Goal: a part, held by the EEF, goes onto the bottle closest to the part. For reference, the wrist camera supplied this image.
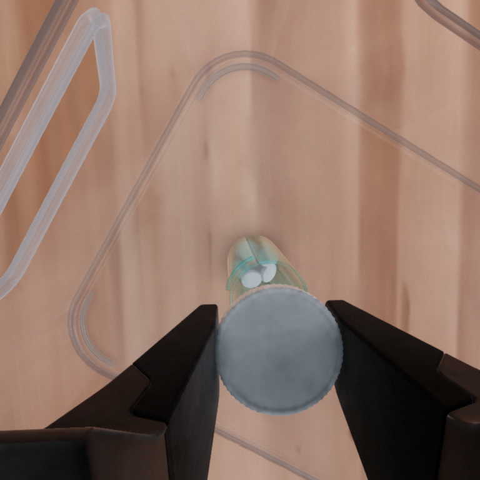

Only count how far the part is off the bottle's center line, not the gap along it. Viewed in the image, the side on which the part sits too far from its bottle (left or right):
Left

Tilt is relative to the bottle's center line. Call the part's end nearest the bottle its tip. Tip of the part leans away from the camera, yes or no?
Yes

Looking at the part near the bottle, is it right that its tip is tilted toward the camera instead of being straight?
No

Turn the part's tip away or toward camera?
toward
